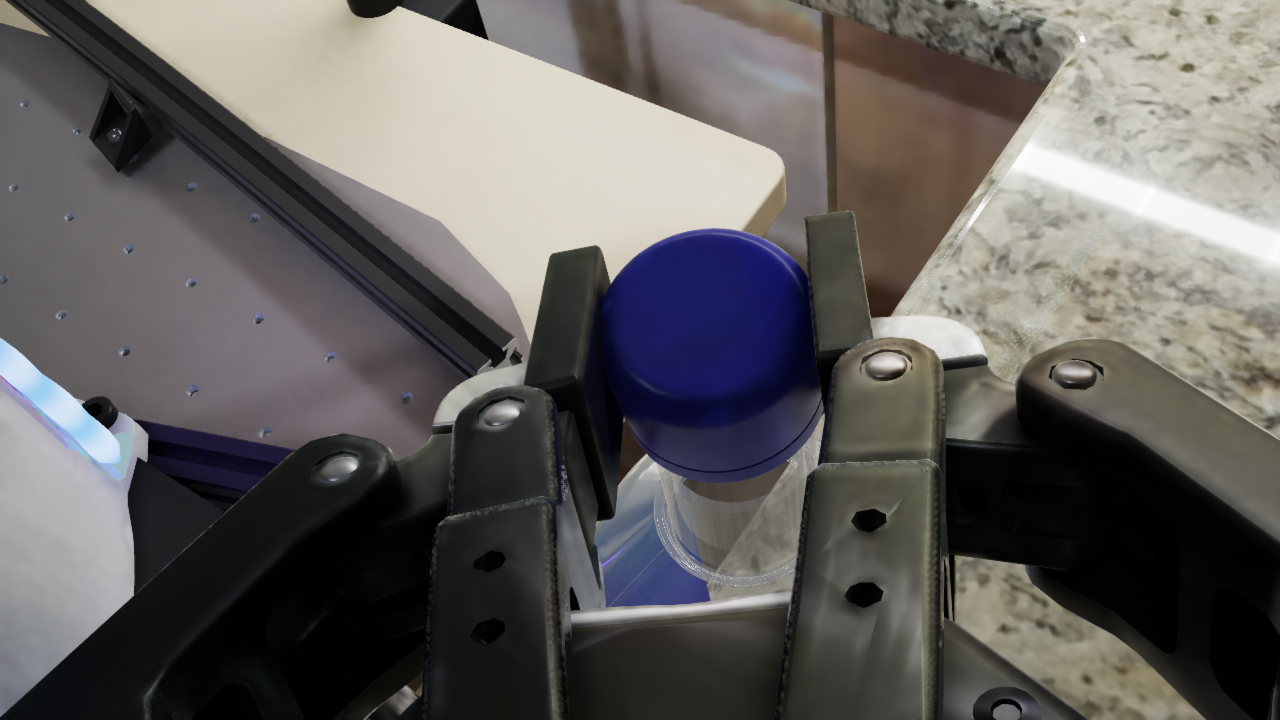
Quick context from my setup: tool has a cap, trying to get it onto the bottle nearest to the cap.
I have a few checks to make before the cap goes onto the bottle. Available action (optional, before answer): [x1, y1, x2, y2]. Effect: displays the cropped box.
[540, 200, 920, 580]
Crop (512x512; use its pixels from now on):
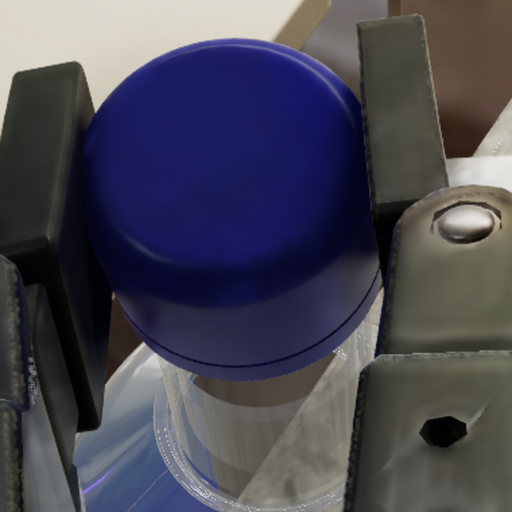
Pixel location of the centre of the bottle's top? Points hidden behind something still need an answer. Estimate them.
(261, 323)
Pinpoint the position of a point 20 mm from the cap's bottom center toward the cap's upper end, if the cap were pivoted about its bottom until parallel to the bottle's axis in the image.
(229, 145)
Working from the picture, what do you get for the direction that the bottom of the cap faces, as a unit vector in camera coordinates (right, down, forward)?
[0.18, 0.47, 0.86]
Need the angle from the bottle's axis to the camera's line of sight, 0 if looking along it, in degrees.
31°
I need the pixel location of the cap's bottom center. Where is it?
(247, 255)
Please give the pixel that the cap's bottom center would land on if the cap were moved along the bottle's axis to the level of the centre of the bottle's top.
(258, 322)
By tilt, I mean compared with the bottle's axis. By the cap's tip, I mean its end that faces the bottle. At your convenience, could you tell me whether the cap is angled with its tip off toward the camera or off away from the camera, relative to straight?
Away
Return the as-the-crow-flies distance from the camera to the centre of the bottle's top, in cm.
19.6 cm
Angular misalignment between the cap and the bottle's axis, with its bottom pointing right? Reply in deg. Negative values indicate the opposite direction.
+3
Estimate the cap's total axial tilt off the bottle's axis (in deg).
6°
